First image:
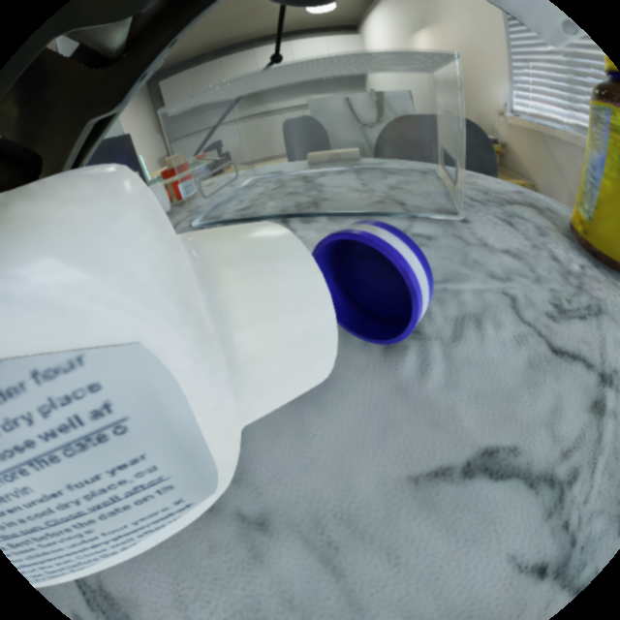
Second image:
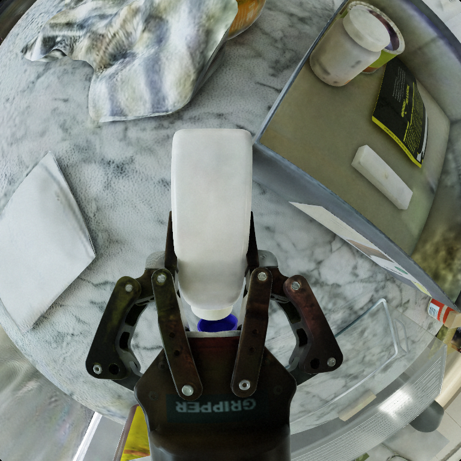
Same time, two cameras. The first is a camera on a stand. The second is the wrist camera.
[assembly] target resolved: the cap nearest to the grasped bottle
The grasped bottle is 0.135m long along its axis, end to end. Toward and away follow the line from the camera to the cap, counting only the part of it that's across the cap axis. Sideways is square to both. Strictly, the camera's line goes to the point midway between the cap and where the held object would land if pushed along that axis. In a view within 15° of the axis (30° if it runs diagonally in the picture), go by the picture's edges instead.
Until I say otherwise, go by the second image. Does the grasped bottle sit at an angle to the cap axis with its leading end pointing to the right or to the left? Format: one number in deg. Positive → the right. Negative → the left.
-8
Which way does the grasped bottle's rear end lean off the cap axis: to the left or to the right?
Right
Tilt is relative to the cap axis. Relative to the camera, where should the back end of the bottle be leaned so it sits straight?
Away from the camera
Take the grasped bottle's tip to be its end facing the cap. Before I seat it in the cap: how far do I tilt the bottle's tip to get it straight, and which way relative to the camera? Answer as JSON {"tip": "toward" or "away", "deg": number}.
{"tip": "toward", "deg": 13}
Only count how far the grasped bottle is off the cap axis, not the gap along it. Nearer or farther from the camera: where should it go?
farther
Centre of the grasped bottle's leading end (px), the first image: (277, 306)
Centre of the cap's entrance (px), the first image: (359, 293)
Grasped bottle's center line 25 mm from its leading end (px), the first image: (159, 350)
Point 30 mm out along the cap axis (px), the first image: (292, 354)
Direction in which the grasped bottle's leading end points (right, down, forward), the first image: [0.77, -0.31, 0.56]
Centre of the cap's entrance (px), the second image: (217, 323)
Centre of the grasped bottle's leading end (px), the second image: (211, 305)
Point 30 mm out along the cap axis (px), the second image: (212, 297)
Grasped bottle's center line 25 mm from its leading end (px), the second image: (211, 282)
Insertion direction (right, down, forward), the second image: [0.14, 0.97, 0.22]
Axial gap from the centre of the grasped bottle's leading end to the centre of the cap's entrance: 31.0 mm
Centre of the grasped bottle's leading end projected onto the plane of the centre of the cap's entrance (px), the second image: (217, 333)
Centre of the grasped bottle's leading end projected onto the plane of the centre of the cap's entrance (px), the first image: (359, 245)
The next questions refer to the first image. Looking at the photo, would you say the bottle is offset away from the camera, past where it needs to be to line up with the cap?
No
